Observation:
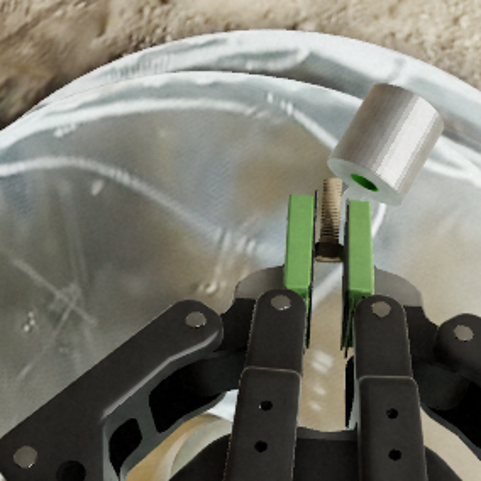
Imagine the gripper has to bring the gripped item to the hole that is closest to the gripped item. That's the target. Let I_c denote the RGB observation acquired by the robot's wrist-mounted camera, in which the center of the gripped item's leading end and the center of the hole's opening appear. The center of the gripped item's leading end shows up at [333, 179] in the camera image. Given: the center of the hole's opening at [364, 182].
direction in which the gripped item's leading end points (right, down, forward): [0.08, -0.97, 0.24]
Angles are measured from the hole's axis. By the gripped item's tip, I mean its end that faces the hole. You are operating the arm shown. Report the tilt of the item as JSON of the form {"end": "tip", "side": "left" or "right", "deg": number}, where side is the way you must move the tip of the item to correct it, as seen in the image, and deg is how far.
{"end": "tip", "side": "right", "deg": 26}
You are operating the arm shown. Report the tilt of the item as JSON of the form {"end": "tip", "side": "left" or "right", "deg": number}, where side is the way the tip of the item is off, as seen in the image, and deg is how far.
{"end": "tip", "side": "left", "deg": 26}
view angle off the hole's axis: 74°
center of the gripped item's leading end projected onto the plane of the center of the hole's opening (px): [338, 171]
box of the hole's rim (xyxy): [351, 174, 376, 190]
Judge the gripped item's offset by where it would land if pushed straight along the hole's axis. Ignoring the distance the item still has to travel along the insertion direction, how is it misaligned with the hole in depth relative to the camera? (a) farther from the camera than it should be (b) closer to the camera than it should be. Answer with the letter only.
a
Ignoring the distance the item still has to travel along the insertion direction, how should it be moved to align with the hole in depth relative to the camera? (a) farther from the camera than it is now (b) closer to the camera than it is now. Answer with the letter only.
b
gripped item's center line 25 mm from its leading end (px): [327, 260]
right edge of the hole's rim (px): [376, 190]
